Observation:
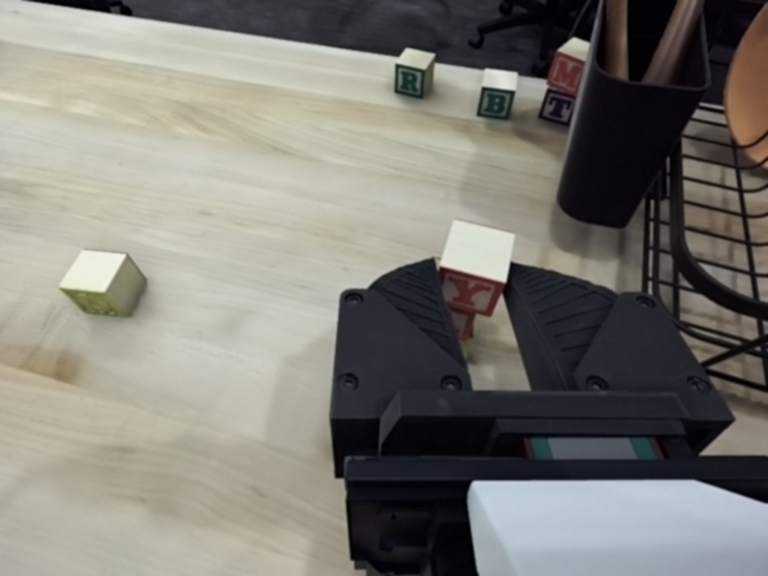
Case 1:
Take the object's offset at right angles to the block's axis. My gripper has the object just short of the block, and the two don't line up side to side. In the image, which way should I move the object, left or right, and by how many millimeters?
Left, 7.4 mm
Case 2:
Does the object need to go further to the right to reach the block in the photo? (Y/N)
N
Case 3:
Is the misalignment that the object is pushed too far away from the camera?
No
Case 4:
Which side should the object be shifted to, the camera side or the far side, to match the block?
The far side, 2.0 mm.
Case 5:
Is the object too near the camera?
Yes
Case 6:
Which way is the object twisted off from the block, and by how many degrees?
Clockwise, 2°
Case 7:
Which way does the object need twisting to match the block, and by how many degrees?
Counterclockwise, 2°
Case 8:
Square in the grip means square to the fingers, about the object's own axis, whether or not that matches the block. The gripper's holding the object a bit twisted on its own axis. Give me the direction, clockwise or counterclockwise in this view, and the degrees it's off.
Clockwise, 18°
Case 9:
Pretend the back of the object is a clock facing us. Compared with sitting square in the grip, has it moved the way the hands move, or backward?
It has moved the way the hands move, 18°.
